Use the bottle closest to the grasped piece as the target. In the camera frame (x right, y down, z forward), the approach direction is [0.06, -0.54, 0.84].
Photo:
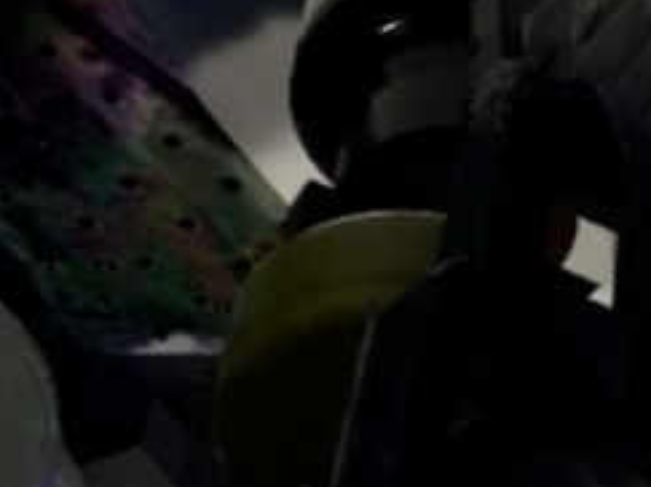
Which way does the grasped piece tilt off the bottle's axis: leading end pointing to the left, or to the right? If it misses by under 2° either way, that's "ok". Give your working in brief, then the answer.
Leading end at (406, 340)
10 mm back along its center line: (403, 413)
If it were straight, that would be at (401, 412)
The difference has a component of 2.1 px to the right
At about 9.4 px/mm, that's 2.1 / 9.4 = 0.2 mm
Its tail end leans asin(0.2 / 10) = 1° that way, so its leading end points to the left
Final answer: ok

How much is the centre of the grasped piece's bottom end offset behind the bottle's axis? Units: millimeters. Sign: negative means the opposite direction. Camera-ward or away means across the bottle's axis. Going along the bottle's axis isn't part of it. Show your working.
Leading end at (406, 340), bottle at (453, 221)
Gap along the axis ≈ 24.8 mm
Pushed straight on, it lands at (418, 191)
Its miss has a component of 28.1 px toward the viewer
Scale that way ≈ 5.76 px/mm
Offset = 28.1 / 5.76 = 4.9 mm
Final answer: -4.9
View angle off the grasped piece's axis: 49°
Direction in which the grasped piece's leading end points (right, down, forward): [0.04, -0.54, 0.84]
